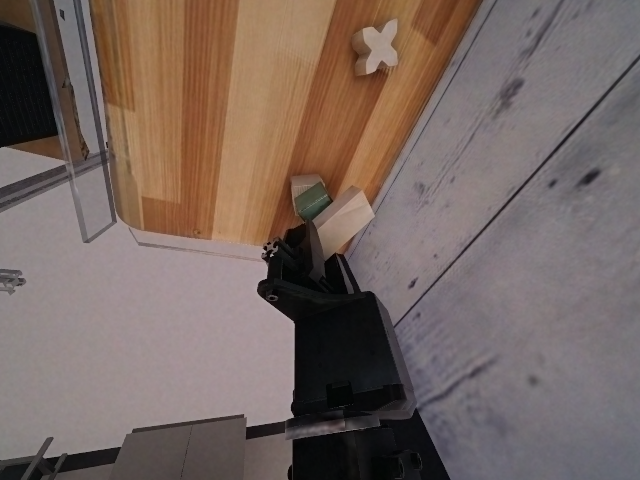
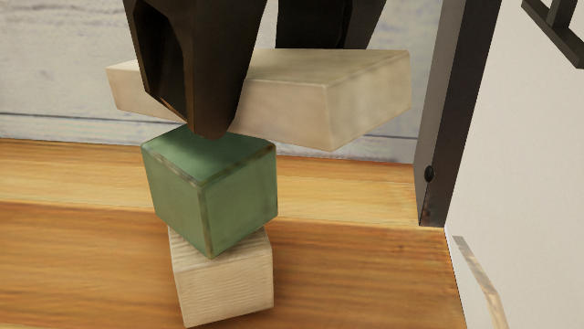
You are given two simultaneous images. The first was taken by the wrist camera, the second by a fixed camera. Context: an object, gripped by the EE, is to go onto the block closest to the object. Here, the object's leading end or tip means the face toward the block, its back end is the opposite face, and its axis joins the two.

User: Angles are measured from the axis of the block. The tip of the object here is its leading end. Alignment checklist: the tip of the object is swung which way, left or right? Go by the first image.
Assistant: left
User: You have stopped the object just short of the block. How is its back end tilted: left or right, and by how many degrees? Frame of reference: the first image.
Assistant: Right, 16°
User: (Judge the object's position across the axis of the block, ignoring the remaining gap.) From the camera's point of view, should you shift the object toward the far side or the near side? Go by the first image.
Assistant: The near side
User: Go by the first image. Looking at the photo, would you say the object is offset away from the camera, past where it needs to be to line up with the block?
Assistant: Yes
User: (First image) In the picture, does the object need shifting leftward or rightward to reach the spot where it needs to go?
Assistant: It needs shifting rightward.
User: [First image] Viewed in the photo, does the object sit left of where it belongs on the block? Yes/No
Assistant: Yes
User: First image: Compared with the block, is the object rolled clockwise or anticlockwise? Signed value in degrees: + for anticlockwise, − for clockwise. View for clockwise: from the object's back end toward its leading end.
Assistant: 1
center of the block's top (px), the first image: [321, 215]
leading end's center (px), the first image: [318, 234]
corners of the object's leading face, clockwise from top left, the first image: [265, 262], [351, 184], [365, 210], [288, 279]
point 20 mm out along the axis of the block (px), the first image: [326, 228]
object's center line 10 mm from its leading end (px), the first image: [324, 240]
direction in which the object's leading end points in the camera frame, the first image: [-0.45, -0.46, 0.76]
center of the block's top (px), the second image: [207, 143]
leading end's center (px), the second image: [241, 109]
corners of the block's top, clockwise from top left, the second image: [136, 143], [214, 108], [279, 143], [199, 187]
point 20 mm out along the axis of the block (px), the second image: [200, 81]
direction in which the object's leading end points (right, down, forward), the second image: [0.14, 0.92, 0.38]
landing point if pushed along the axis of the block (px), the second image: [243, 147]
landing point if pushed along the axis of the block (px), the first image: [315, 226]
